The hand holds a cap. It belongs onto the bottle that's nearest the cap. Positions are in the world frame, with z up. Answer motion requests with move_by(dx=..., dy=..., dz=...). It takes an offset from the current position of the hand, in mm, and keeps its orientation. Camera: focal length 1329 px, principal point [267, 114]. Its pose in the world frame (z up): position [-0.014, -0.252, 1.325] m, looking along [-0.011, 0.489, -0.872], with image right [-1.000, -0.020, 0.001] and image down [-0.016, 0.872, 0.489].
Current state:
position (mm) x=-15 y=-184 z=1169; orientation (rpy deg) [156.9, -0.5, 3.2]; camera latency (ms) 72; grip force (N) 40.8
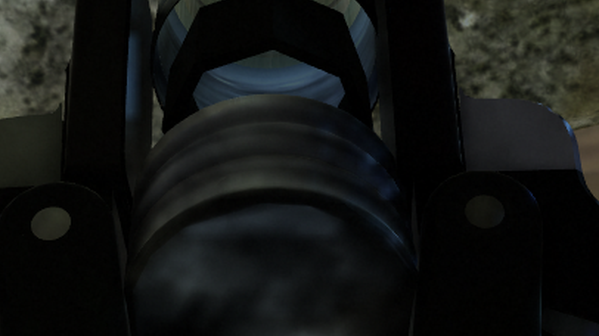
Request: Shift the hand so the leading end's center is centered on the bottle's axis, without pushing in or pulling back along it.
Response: move_by(dx=0, dy=-3, dz=0)
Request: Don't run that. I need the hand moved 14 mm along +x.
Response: move_by(dx=14, dy=0, dz=0)
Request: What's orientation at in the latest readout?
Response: [156.9, -0.5, 3.2]
